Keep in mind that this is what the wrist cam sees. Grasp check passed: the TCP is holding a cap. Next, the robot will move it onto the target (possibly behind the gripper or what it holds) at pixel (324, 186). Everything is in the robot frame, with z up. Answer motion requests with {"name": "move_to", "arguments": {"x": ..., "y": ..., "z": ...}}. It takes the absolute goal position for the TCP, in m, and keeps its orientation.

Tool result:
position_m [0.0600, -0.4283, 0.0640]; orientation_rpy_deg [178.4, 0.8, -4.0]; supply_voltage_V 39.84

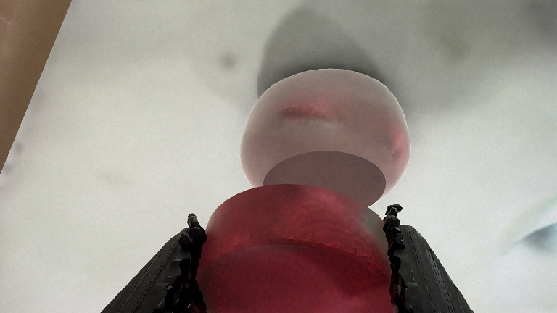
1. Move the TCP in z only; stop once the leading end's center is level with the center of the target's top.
{"name": "move_to", "arguments": {"x": 0.0600, "y": -0.4283, "z": 0.0362}}
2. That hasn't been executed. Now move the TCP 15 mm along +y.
{"name": "move_to", "arguments": {"x": 0.0600, "y": -0.4133, "z": 0.0640}}
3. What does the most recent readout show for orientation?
[178.4, 0.8, -4.0]
